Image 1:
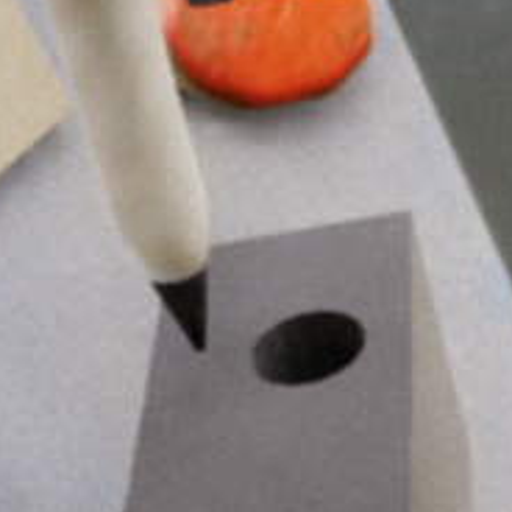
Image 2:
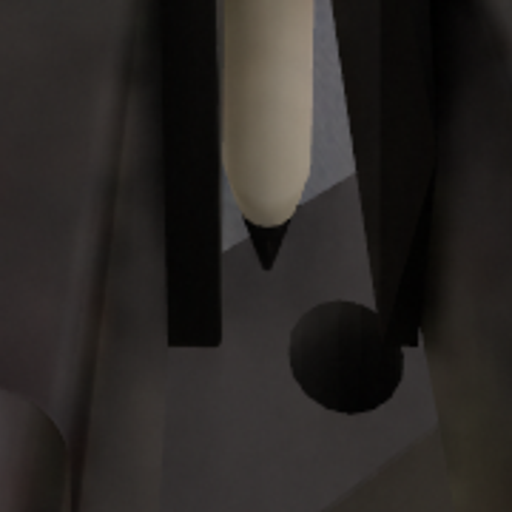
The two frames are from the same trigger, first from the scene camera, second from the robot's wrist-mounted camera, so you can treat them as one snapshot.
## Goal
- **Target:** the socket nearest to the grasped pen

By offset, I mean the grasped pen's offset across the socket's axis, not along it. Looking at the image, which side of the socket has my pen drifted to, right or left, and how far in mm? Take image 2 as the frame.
Left, 8.9 mm
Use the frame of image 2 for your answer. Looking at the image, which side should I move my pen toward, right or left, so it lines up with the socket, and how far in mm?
Right, 8.9 mm
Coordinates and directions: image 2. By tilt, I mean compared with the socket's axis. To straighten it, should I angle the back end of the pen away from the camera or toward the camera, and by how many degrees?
Away from the camera, 3 degrees
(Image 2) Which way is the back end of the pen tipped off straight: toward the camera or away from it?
The back end is tipped toward the camera.
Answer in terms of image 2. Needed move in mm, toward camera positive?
6.2 mm
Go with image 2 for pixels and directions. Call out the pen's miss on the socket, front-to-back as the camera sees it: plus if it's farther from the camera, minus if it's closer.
+6.2 mm
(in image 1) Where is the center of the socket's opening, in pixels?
(307, 347)
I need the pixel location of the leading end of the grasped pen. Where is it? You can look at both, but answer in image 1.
(201, 353)
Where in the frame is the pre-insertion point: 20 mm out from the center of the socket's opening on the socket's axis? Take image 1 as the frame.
(260, 192)
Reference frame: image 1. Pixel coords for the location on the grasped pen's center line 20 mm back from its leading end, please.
(156, 198)
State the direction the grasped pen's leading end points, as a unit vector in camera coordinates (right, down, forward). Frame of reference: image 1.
[0.19, 0.77, 0.61]
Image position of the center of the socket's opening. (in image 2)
(345, 354)
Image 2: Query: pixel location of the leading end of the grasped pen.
(266, 271)
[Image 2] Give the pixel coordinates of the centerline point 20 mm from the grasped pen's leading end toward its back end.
(266, 147)
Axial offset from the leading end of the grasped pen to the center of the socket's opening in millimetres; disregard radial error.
3.9 mm
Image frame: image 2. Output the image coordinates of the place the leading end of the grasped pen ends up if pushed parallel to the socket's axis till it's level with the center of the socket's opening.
(266, 295)
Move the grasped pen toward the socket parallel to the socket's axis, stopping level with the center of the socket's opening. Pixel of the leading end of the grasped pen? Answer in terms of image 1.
(211, 381)
